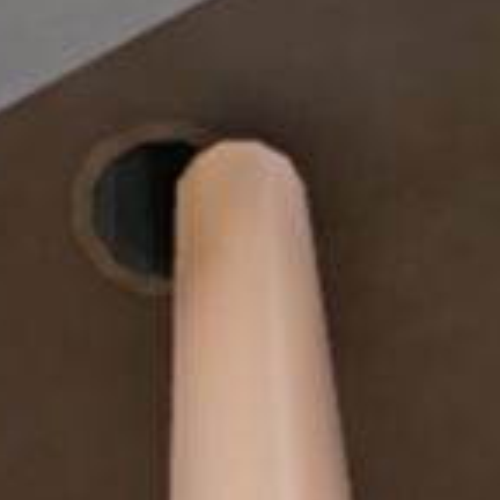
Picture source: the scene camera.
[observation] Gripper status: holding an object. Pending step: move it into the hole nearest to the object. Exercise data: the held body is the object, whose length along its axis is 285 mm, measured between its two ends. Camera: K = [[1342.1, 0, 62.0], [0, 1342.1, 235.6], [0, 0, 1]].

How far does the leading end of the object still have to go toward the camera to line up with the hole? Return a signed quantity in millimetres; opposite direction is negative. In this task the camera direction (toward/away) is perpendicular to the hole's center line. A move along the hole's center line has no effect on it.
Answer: -2.3

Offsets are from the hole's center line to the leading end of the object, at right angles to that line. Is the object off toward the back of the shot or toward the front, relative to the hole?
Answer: Toward the front

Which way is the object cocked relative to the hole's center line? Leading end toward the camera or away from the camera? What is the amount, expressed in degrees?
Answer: 4 degrees away

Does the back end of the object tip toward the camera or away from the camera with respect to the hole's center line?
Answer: toward

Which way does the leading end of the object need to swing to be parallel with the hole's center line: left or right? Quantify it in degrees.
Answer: 3 degrees left

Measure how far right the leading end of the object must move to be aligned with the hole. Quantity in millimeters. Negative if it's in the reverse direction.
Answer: -5.1

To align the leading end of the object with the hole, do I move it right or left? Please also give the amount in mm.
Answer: 5.1 mm left

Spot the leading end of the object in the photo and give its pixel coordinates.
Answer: [240, 197]

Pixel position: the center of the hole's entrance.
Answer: [166, 212]

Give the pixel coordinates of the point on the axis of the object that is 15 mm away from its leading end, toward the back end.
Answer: [246, 318]

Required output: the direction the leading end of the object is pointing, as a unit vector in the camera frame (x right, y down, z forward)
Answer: [0.09, -0.49, 0.87]

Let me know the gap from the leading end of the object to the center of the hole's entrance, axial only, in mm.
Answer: 2.7

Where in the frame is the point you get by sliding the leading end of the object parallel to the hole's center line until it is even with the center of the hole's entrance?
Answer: [237, 176]

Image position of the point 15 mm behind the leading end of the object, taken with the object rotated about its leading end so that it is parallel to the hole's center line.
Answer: [260, 334]
